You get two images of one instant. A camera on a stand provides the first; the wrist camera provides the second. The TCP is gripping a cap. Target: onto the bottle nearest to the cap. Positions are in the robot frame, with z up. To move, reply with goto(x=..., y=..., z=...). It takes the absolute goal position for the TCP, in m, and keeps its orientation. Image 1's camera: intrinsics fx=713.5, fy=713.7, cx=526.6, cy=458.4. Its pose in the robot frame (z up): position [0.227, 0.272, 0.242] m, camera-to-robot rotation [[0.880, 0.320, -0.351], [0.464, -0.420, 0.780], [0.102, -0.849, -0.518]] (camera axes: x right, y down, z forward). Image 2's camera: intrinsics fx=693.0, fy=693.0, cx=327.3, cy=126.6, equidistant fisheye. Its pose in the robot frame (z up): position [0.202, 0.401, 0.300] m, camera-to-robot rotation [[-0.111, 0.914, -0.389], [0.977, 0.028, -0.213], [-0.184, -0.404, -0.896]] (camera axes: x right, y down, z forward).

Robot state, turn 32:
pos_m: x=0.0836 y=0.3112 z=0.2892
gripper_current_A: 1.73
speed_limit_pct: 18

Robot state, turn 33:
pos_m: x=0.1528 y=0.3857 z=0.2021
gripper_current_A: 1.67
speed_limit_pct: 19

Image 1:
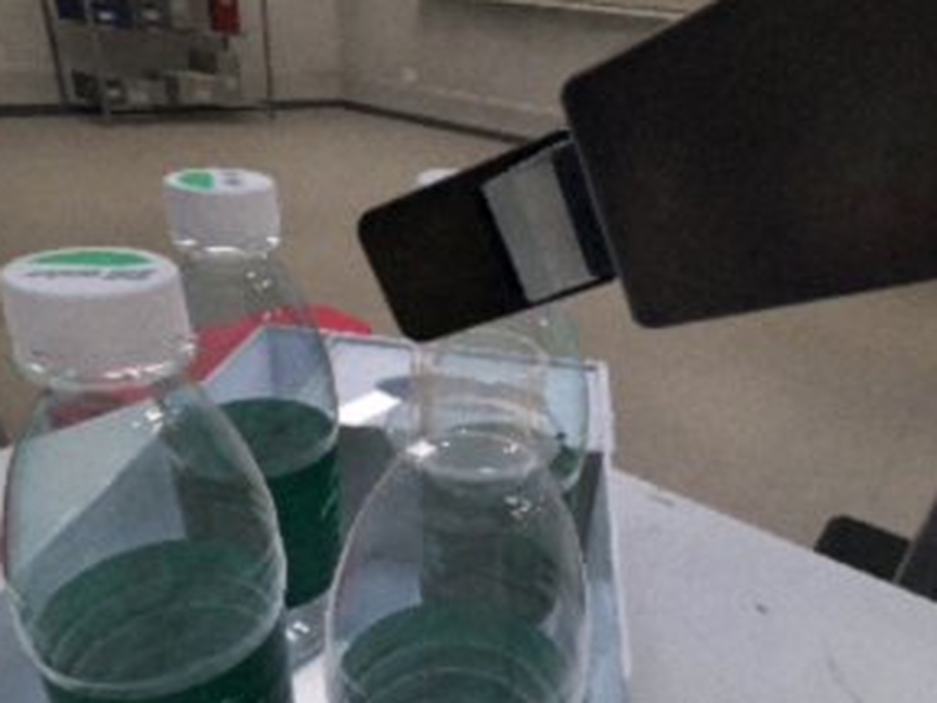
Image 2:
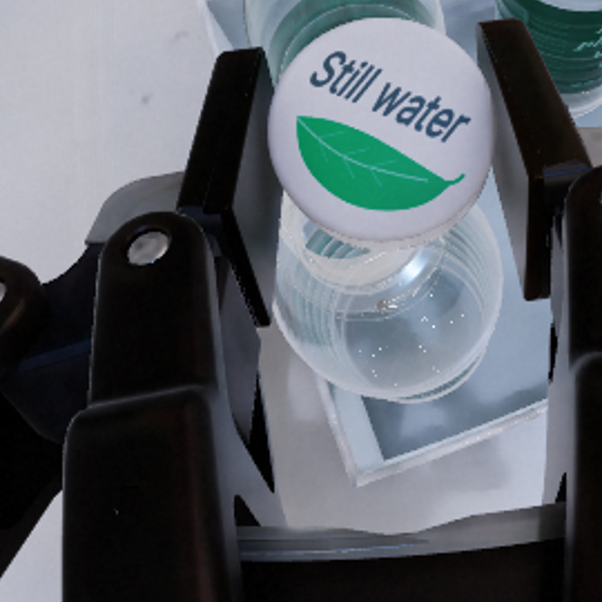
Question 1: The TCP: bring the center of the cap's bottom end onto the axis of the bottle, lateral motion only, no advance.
goto(x=0.1580, y=0.3776, z=0.2021)
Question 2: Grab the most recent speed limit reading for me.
19%
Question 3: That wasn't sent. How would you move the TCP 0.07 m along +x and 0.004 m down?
goto(x=0.2228, y=0.3857, z=0.1981)
